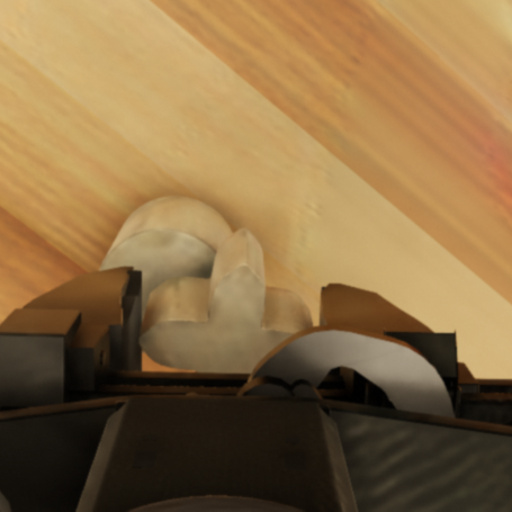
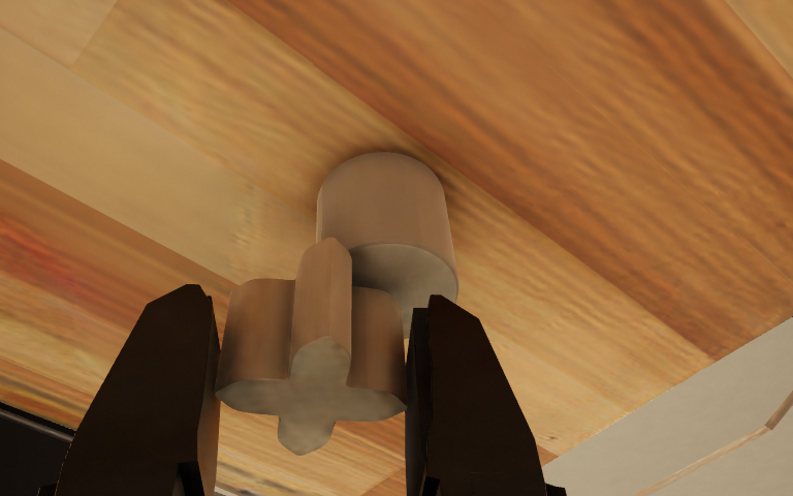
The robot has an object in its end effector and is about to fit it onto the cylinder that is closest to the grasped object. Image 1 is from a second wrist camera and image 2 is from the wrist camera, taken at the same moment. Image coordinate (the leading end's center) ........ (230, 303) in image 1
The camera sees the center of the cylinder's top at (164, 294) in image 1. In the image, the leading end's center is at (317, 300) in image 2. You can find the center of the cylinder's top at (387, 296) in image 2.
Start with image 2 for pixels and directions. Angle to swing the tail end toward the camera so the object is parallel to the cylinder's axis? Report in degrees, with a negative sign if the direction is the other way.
-1
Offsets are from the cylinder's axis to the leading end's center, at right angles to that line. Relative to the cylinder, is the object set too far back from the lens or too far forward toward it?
Too far forward toward the lens, 2 mm.
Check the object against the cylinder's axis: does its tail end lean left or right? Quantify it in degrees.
Left, 1°
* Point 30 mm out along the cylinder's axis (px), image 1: (147, 349)
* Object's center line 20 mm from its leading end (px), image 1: (229, 340)
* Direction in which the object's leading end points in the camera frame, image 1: [-0.04, -0.28, 0.96]
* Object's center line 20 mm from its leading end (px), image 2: (313, 381)
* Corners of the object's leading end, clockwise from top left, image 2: (226, 291), (332, 233), (405, 308), (304, 357)
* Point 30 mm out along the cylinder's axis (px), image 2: (396, 421)
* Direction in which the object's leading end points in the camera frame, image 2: [-0.04, -0.67, 0.75]
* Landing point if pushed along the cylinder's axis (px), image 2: (317, 292)
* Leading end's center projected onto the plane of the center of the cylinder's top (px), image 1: (231, 300)
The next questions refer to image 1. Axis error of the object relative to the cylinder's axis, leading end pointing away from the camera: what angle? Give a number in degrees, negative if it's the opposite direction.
0
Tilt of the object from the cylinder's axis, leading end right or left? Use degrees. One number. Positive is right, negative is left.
-1
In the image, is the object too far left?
No
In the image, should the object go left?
Yes
